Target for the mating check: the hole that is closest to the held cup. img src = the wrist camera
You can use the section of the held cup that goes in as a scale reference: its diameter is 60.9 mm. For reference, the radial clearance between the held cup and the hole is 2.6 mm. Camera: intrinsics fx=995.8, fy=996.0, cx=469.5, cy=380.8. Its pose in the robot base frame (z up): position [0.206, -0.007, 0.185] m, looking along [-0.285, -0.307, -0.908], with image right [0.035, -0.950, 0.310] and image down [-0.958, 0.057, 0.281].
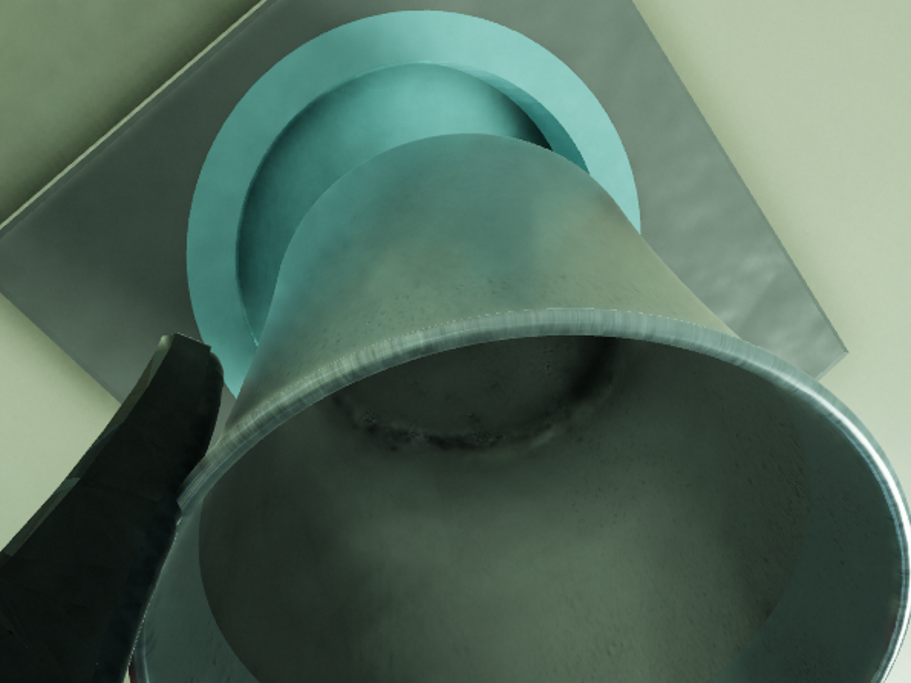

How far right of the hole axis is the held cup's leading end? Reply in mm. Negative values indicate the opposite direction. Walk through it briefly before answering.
Leading end at (461, 304), hole at (429, 260)
Gap along the axis ≈ 11.8 mm
Pushed straight in, it lands at (441, 290)
Its miss has a component of 11.2 px right
Scale that way ≈ 5.49 px/mm
Offset = 11.2 / 5.49 = 2.0 mm
=> 2.0
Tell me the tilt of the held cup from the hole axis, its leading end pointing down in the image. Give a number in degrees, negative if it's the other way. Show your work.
Leading end at (461, 304)
50 mm back along its center line: (498, 488)
If it were straight, that would be at (587, 392)
The difference has a component of 93.9 px down in the image
At about 7.72 px/mm, that's 93.9 / 7.72 = 12.2 mm
Its back end leans asin(12.2 / 50) = 14° that way, so its leading end points up in the image
=> -14
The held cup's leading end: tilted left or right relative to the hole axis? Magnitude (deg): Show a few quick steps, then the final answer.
Leading end at (461, 304)
50 mm back along its center line: (498, 488)
If it were straight, that would be at (587, 392)
The difference has a component of 78.9 px left
At about 7.7 px/mm, that's 78.9 / 7.7 = 10.2 mm
Its back end leans asin(10.2 / 50) = 12° that way, so its leading end points right
=> Right, 12°
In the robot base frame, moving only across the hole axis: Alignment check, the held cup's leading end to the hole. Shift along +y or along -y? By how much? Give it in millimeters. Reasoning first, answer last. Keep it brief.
Move right ≈ -2.0 mm, along [0.04, -1.00, 0.00]
Move down in the image ≈ -5.4 mm, along [-1.00, -0.04, 0.00]
y: -2.0 × -1.0 + -5.4 × -0.04 = 2.2 mm
=> +y, 2.2 mm
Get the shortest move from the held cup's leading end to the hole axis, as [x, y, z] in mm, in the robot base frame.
[5.4, 2.2, 0.0]
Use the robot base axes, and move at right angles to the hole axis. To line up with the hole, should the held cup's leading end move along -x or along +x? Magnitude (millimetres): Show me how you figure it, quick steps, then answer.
Move right ≈ -2.0 mm, along [0.04, -1.00, 0.00]
Move down in the image ≈ -5.4 mm, along [-1.00, -0.04, 0.00]
x: -2.0 × 0.04 + -5.4 × -1.0 = 5.3 mm
=> +x, 5.3 mm
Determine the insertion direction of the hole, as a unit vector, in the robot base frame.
[0.00, 0.00, -1.00]
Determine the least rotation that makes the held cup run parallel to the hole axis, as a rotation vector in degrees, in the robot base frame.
[11, 15, 0]
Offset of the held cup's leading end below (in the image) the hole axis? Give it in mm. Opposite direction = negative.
5.4
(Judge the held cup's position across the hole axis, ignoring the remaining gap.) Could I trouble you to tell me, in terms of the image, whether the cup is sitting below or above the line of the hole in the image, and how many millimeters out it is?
Below, 5.4 mm
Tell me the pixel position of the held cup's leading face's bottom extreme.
(458, 446)
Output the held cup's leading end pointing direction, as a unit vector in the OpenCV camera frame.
[-0.10, -0.52, 0.85]
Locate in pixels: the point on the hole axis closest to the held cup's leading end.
(449, 272)
